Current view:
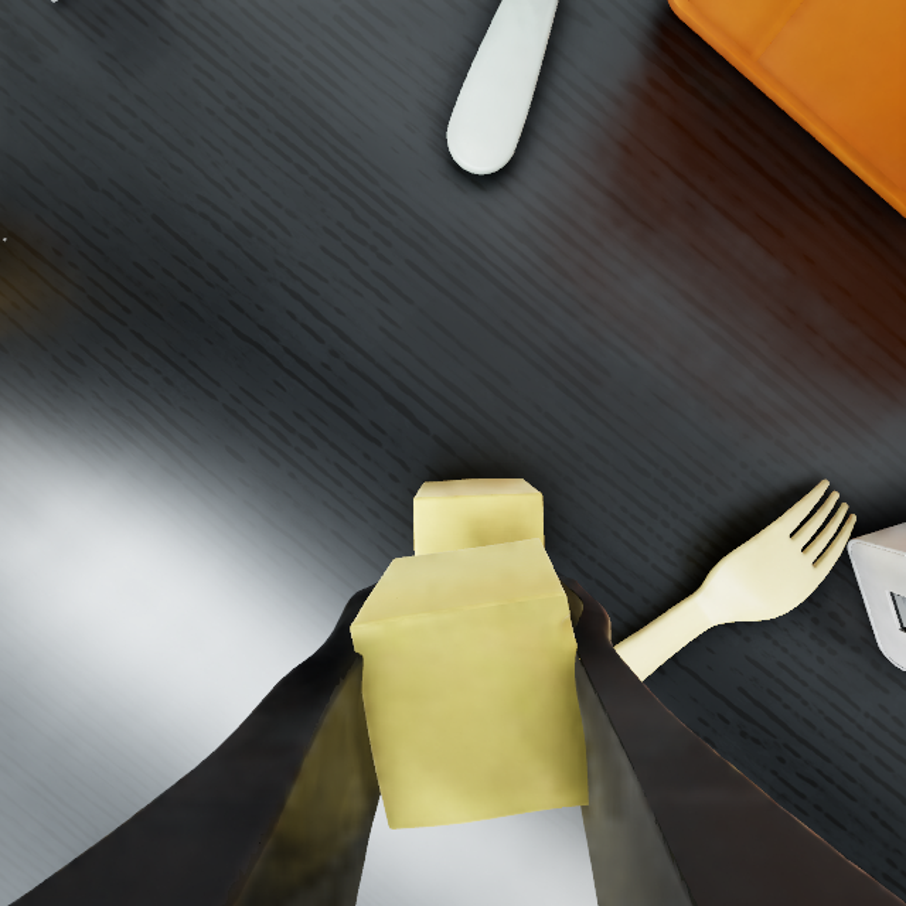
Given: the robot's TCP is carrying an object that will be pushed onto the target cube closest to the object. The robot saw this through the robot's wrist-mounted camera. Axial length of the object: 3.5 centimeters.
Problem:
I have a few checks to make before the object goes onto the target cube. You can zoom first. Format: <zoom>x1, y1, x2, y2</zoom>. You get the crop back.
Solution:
<zoom>290, 450, 650, 810</zoom>
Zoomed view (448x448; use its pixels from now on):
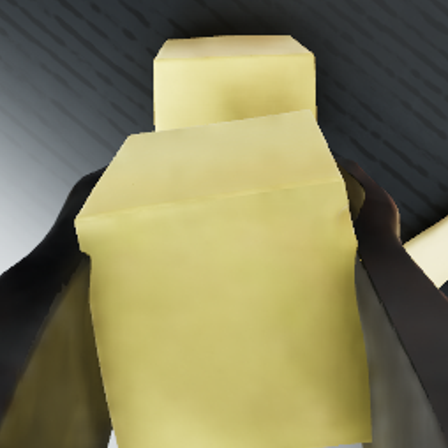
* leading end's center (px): [235, 209]

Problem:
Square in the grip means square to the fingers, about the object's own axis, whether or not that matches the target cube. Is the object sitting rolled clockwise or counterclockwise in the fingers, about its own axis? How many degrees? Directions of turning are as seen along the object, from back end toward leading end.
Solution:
counterclockwise, 8°
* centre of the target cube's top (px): [235, 136]

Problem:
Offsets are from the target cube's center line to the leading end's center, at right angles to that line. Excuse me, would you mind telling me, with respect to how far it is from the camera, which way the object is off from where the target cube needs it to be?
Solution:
Too far from the camera

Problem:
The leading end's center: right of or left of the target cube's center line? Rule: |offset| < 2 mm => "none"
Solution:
none

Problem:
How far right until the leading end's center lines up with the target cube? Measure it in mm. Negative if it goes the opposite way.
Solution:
1
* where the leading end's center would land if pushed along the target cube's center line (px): [233, 175]
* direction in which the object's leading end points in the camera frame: [0.06, -0.07, 1.00]

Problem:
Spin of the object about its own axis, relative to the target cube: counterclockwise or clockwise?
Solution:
counterclockwise

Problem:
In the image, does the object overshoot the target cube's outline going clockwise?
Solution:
No.
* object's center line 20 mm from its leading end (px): [234, 269]
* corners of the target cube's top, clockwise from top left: [151, 58], [316, 54], [319, 214], [157, 216]
